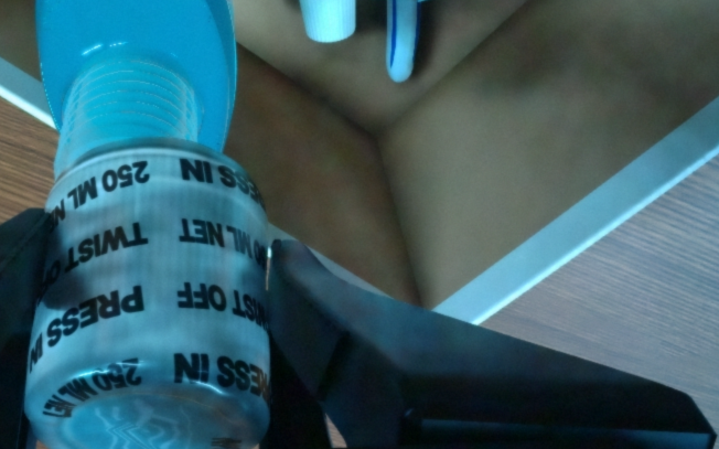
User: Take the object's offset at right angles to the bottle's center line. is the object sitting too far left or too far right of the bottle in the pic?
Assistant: too far right
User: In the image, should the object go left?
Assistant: Yes
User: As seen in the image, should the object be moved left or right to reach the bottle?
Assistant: Left
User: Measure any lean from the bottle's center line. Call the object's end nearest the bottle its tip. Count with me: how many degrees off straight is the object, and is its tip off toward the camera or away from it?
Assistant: 13 degrees, toward the camera.
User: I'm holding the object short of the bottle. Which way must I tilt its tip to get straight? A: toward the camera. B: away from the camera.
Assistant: B
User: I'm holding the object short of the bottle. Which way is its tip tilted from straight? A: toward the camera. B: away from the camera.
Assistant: A
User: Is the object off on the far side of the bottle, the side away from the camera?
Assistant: No
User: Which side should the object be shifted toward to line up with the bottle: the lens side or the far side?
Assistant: the far side
